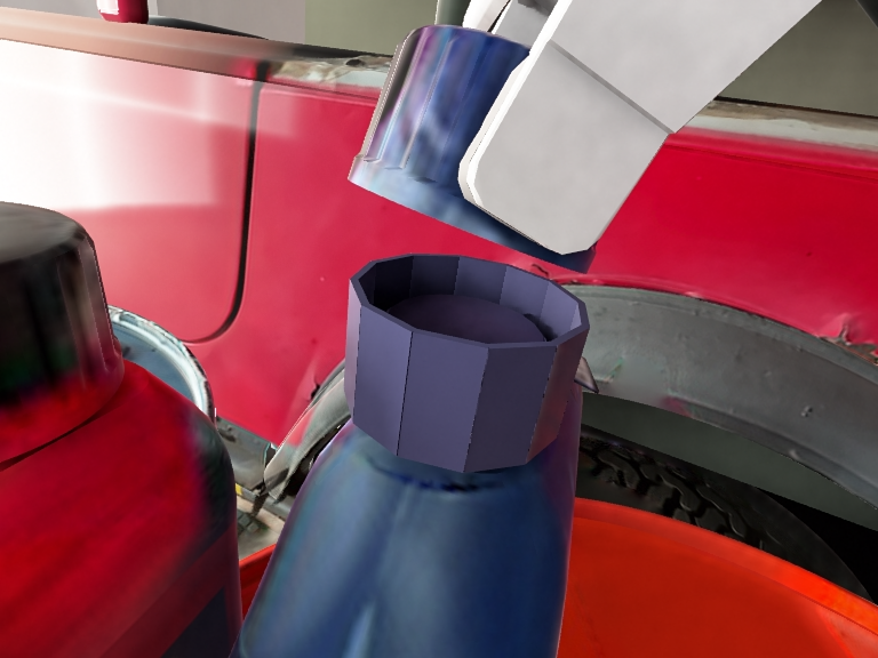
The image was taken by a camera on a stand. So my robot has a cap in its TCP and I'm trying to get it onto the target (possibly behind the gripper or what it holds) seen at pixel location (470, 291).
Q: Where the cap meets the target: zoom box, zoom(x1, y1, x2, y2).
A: zoom(290, 140, 680, 530)
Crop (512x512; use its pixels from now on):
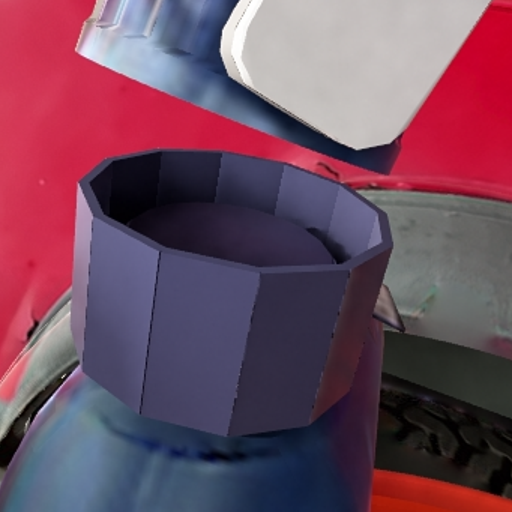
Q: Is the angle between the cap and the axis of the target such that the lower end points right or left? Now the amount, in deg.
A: left, 12 deg
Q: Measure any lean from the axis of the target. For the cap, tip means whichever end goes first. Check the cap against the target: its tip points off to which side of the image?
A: Left
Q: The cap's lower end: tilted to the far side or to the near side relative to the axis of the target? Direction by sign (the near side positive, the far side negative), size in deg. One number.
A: +11
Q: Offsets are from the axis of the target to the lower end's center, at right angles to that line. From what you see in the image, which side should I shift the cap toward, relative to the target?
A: The right
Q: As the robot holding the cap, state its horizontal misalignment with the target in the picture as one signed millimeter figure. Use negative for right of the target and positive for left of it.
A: +2.5 mm
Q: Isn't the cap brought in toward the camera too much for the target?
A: No
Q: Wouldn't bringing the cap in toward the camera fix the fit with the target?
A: Yes
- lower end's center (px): (233, 111)
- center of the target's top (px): (236, 197)
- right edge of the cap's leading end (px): (385, 171)
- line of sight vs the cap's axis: 88 deg
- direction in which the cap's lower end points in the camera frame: [-0.36, 0.90, 0.25]
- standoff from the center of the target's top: 0.0086 m
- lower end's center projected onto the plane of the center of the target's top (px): (224, 166)
